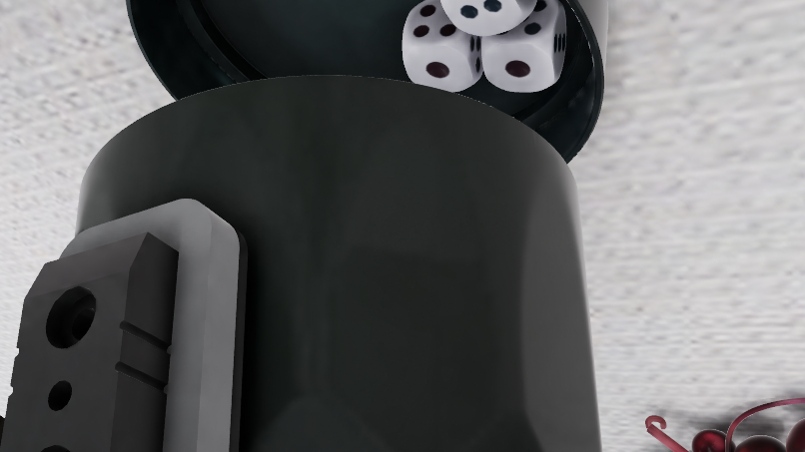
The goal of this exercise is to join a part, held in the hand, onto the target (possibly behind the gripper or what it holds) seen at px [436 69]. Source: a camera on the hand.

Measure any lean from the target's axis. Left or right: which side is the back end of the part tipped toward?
Right
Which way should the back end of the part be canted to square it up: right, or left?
It should be canted left.
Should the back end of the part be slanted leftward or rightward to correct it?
It should be slanted leftward.
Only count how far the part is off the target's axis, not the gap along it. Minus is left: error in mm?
-9 mm
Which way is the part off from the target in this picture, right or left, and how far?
Left, 9 mm
